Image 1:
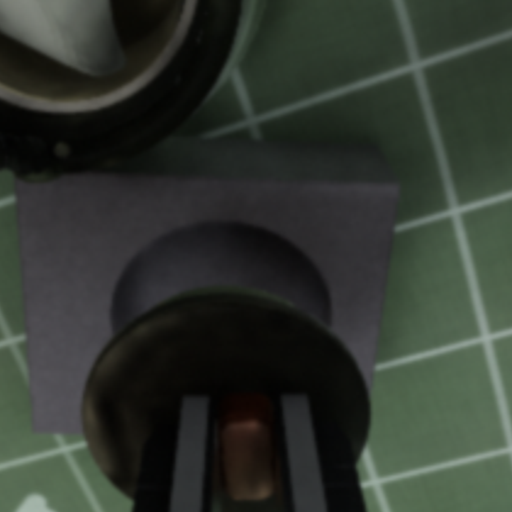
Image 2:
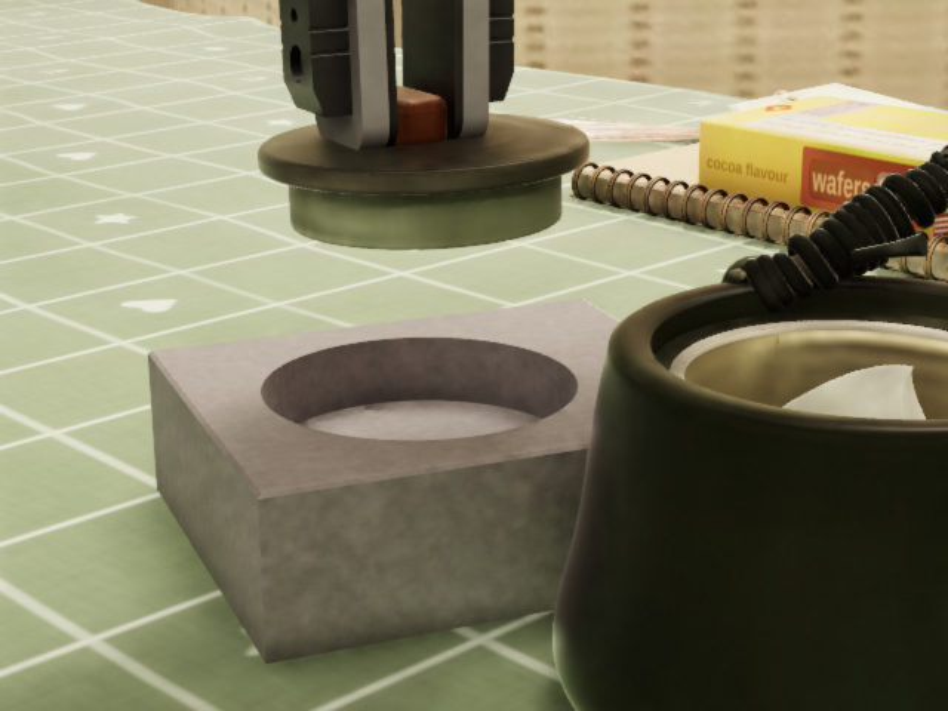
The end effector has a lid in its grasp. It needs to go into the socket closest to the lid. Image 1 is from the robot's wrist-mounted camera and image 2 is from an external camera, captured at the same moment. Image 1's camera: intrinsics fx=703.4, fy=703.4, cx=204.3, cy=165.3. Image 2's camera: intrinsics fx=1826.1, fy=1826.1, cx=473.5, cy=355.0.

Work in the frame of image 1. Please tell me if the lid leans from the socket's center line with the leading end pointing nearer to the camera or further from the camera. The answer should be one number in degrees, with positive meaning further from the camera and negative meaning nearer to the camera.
-1

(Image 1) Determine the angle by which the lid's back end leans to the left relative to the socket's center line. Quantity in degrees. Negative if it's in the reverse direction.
-1

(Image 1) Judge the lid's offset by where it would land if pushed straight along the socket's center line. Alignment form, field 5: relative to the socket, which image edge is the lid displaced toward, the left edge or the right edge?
Right edge

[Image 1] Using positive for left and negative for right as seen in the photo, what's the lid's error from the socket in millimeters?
-1.1 mm

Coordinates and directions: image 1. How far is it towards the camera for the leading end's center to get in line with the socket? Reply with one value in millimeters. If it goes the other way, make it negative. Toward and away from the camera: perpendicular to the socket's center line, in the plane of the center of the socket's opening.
-7.8

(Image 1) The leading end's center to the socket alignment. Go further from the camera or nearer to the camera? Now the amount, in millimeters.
7.8 mm further
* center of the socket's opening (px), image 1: (220, 321)
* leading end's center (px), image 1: (224, 378)
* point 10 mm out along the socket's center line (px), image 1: (220, 343)
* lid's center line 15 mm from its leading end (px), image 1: (225, 428)
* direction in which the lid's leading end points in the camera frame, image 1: [0.02, -0.38, 0.92]
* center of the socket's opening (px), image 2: (419, 384)
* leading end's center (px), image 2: (426, 218)
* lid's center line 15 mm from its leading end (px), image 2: (423, 136)
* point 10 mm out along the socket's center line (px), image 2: (418, 334)
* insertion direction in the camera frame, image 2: [0.01, 0.95, 0.31]
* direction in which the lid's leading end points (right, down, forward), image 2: [0.03, 0.96, 0.29]
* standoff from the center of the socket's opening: 34.4 mm
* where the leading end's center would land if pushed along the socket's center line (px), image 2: (429, 397)
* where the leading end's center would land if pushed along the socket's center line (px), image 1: (225, 296)

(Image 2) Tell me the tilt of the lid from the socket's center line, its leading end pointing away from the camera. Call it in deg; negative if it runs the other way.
-1

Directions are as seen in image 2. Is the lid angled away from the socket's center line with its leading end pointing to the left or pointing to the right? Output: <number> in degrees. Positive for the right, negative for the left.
1

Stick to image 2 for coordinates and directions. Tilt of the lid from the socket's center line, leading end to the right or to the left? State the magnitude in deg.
1° right
